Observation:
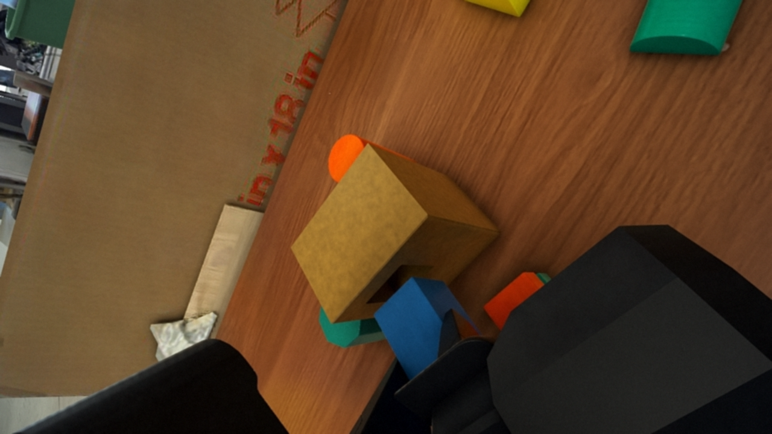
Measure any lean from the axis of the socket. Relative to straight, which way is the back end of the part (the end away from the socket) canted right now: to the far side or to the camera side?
Camera side

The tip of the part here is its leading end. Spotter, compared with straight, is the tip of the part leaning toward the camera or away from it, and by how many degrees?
Away from the camera, 3°

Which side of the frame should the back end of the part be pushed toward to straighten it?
Right

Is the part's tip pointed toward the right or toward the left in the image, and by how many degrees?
Toward the right, 2°

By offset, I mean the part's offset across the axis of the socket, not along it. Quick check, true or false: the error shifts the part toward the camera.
True

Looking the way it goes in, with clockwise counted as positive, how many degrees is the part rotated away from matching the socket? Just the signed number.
+3
